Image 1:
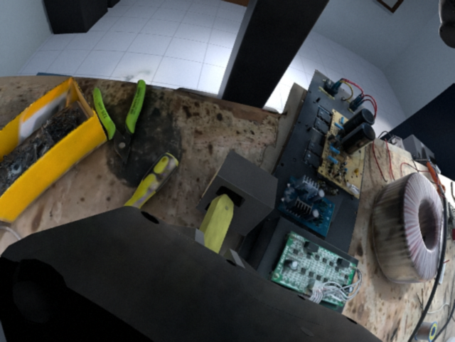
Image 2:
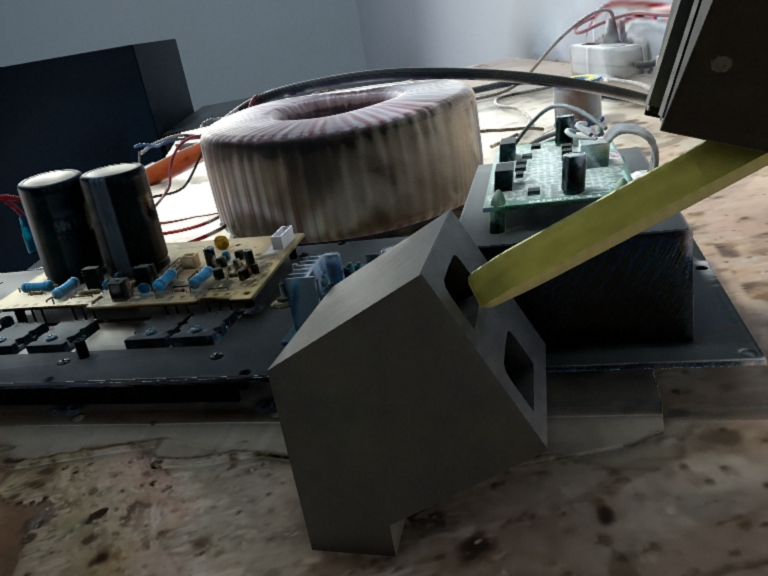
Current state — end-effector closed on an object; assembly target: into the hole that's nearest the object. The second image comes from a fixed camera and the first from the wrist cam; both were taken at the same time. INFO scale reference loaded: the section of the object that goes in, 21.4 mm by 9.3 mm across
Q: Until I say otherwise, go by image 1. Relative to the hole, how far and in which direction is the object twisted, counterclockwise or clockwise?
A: It's twisted 25.0° clockwise.
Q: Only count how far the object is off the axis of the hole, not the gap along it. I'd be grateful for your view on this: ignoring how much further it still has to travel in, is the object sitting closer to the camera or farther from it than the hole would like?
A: farther
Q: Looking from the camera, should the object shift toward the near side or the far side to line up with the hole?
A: Near side
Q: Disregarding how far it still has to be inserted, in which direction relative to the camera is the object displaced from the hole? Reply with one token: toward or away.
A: away
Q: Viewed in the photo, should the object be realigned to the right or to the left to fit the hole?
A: Right
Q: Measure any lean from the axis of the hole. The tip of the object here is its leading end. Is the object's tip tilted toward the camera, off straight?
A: Yes.
